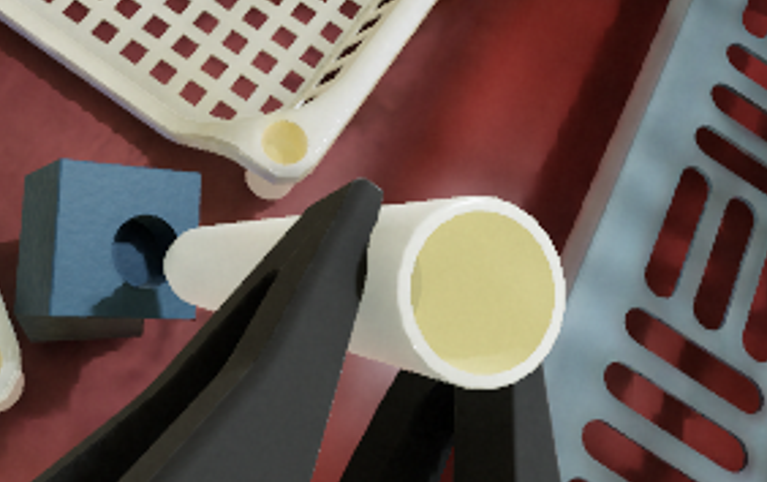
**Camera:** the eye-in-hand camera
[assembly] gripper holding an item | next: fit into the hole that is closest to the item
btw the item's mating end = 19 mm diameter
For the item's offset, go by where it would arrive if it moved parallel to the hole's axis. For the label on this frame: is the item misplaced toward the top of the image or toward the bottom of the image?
Bottom

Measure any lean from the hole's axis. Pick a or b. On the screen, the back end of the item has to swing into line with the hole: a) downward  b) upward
b

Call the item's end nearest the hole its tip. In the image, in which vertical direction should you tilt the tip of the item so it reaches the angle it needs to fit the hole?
Down

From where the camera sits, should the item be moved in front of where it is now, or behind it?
in front

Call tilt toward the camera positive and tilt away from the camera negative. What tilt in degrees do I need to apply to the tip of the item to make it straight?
+12°

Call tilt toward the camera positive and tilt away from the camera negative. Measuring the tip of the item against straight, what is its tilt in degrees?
-12°
